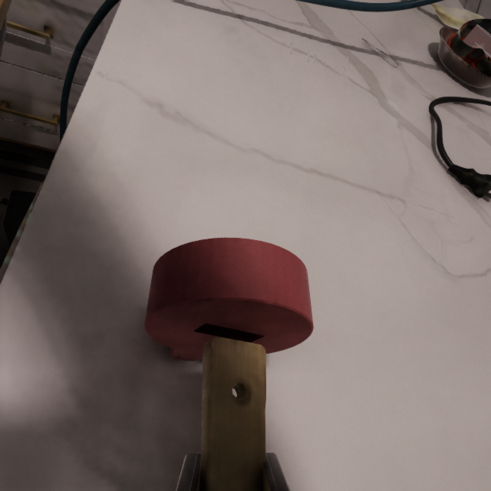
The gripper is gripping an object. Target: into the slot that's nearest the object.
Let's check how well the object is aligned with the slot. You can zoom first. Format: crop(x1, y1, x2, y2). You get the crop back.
crop(130, 260, 360, 490)
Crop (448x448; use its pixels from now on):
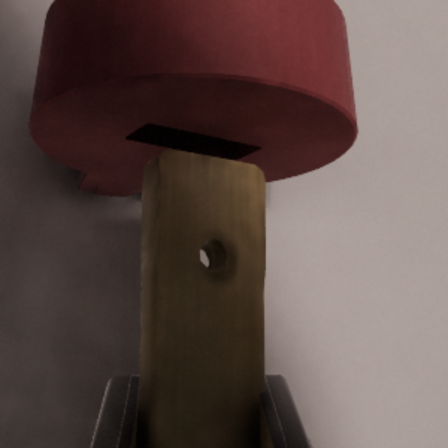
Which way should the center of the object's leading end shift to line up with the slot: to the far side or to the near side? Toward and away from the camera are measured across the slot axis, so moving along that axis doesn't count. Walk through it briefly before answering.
Leading end at [205, 160], slot at [194, 143]
Gap along the axis ≈ 4.6 mm
Pushed straight in, it lands at [205, 138]
Its miss has a component of 4.4 px to the near side
Scale that way ≈ 1.59 px/mm
Offset = 4.4 / 1.59 = 2.8 mm
Final answer: Far side
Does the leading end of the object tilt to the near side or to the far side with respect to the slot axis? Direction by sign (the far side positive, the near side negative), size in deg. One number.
+1
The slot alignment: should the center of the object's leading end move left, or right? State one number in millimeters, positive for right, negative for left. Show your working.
Leading end at [205, 160], slot at [194, 143]
Gap along the axis ≈ 4.6 mm
Pushed straight in, it lands at [205, 138]
Its miss has a component of 10.7 px right
Scale that way ≈ 4.7 px/mm
Offset = 10.7 / 4.7 = 2.3 mm
Final answer: -2.3
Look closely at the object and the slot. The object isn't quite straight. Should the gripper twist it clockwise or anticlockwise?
clockwise
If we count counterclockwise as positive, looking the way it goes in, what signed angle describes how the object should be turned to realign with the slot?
-4°
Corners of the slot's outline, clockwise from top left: [122, 138], [147, 122], [263, 147], [235, 161]
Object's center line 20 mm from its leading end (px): [205, 262]
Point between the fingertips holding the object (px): [195, 428]
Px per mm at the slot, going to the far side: 1.6
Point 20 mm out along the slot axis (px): [192, 241]
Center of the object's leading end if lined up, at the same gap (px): [194, 164]
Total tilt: 1 degree
